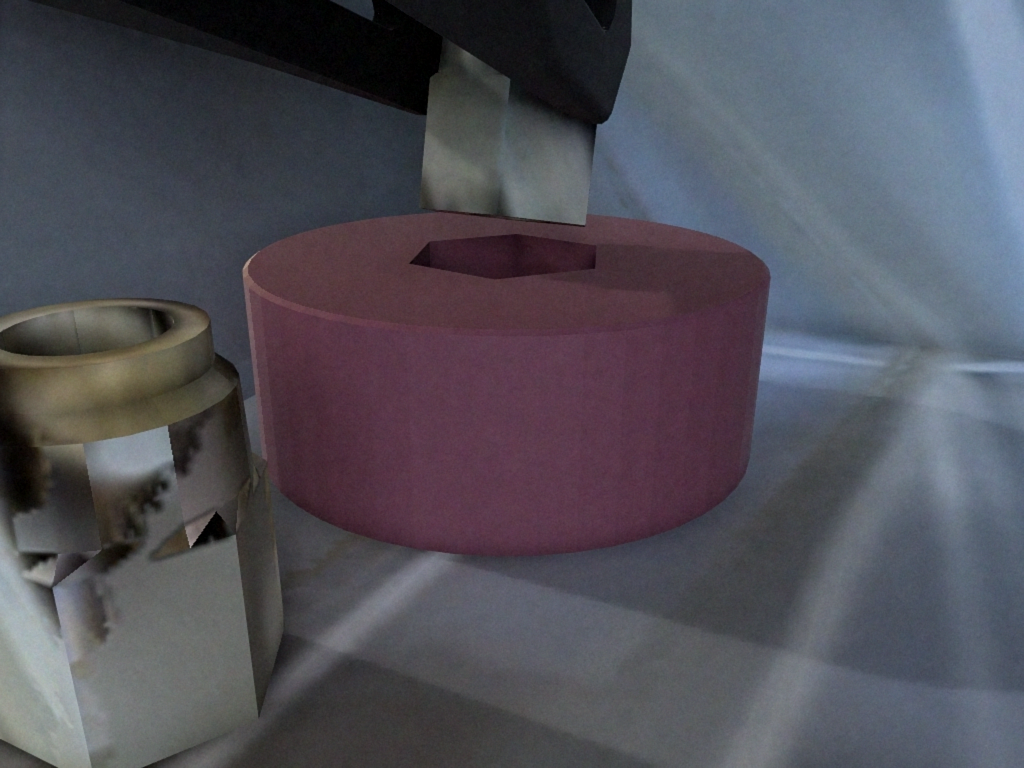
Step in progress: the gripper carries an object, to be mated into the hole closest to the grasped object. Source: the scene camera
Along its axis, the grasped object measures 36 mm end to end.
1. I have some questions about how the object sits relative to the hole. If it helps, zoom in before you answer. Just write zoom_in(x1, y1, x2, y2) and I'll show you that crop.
zoom_in(390, 30, 700, 340)
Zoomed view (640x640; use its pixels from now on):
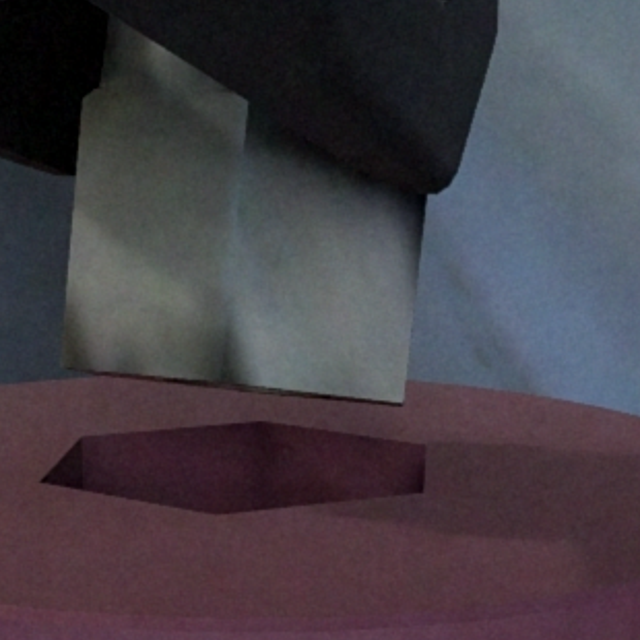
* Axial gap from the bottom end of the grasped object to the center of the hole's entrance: 6 mm
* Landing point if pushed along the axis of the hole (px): [239, 462]
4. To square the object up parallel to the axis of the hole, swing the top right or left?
Left
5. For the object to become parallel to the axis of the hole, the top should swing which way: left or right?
Left
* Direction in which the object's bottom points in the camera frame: [-0.10, 0.98, 0.17]
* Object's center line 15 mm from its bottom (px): [259, 192]
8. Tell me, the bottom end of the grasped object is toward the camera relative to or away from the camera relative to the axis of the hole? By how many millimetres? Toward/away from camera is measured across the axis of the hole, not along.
0 mm
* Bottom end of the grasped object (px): [239, 388]
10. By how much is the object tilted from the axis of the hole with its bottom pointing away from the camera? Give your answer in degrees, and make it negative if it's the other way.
-11
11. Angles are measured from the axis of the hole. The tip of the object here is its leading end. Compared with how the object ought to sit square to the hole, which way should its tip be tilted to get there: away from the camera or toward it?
Away from the camera
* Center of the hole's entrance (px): [241, 462]
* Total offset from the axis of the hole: 0 mm
